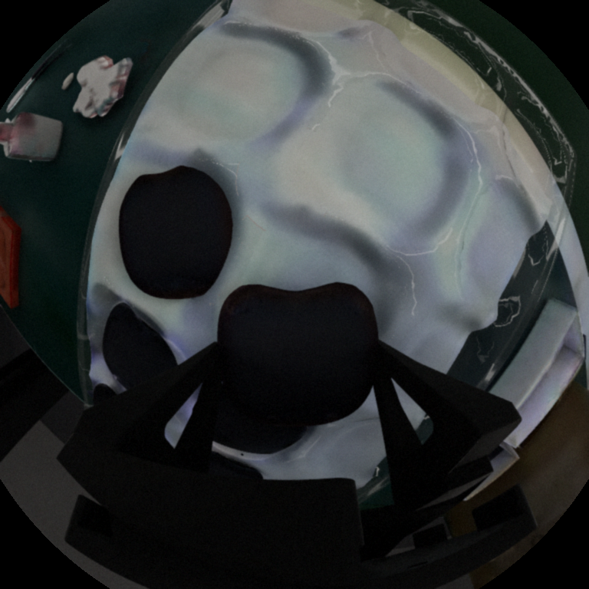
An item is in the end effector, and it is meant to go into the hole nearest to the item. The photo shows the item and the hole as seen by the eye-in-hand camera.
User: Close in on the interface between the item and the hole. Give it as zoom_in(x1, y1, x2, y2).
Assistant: zoom_in(100, 160, 430, 490)
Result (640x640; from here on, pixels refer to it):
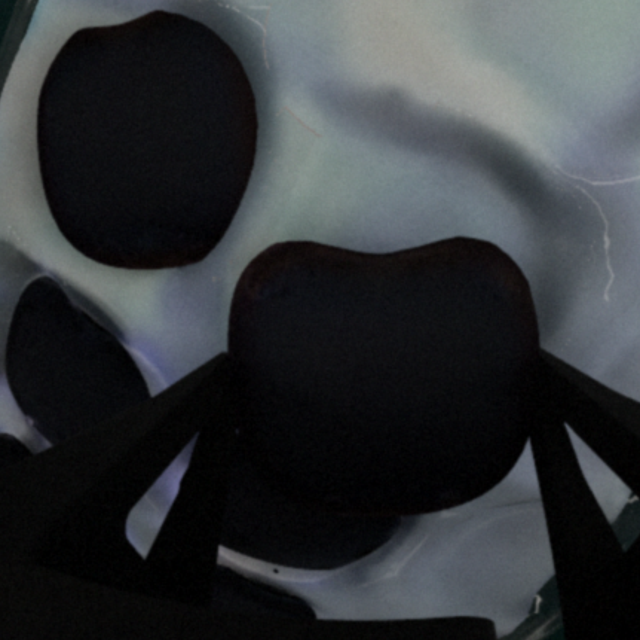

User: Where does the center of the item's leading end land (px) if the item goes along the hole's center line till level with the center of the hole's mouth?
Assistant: [381, 344]

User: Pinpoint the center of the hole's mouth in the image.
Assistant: [437, 307]

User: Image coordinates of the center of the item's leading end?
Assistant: [381, 383]

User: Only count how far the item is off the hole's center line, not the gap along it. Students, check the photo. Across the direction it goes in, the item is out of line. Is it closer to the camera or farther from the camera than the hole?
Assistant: Farther

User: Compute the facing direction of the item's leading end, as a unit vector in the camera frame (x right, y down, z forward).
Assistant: [0.02, -0.14, 0.99]

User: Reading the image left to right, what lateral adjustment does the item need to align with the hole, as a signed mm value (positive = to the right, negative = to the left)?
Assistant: +17 mm

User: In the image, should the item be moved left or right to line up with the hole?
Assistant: Right

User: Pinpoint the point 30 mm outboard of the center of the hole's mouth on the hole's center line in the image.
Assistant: [453, 359]

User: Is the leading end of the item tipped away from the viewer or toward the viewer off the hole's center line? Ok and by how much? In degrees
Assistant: away, 9.0°

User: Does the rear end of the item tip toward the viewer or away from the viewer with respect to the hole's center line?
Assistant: toward

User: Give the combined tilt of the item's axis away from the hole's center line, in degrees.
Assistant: 9.0°
